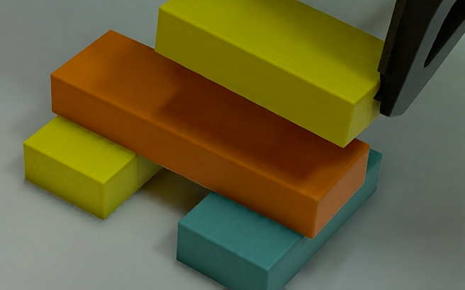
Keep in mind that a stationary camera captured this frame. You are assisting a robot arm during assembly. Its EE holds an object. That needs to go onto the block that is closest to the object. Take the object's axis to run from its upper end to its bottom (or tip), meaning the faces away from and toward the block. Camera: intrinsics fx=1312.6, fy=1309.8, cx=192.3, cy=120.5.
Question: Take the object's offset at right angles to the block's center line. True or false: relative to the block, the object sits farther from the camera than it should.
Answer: False
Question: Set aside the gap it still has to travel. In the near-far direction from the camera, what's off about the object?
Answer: It's too near the camera.
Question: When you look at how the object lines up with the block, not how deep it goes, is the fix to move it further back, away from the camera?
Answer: Yes
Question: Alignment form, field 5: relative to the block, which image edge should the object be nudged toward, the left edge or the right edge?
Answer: Left edge
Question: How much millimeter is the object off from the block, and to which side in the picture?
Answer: 18.0 mm to the right
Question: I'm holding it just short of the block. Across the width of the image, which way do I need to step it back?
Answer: To the left.
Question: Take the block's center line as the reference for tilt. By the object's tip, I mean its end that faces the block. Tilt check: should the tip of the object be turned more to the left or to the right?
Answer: right
